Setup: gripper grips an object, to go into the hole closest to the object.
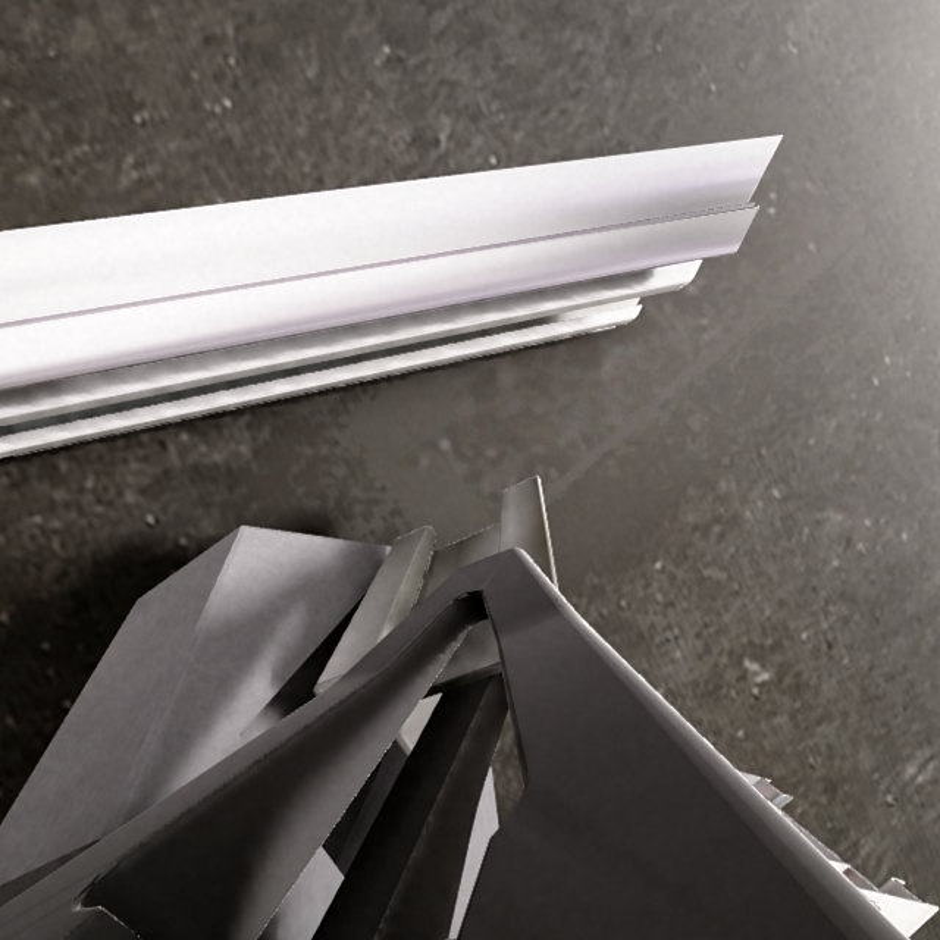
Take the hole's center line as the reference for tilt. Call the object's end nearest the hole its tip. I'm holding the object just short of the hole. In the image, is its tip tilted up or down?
Up
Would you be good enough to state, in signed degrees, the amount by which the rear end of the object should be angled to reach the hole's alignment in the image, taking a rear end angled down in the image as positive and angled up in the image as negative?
-5°
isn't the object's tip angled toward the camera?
yes
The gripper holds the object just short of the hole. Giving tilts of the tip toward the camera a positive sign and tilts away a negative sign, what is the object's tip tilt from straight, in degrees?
+5°
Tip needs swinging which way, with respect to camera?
Away from the camera.
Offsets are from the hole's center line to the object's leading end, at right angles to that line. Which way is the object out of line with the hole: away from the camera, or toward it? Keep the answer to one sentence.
It is out of line away from the camera.
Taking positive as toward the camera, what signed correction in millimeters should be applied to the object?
+6 mm
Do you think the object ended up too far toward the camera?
No
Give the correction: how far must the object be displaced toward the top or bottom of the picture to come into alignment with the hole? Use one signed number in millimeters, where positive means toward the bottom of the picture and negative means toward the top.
+8 mm
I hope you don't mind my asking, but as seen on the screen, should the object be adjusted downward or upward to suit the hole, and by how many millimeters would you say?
Downward, 8 mm
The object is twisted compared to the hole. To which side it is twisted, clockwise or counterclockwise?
Counterclockwise
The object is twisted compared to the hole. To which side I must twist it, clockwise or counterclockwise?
Clockwise
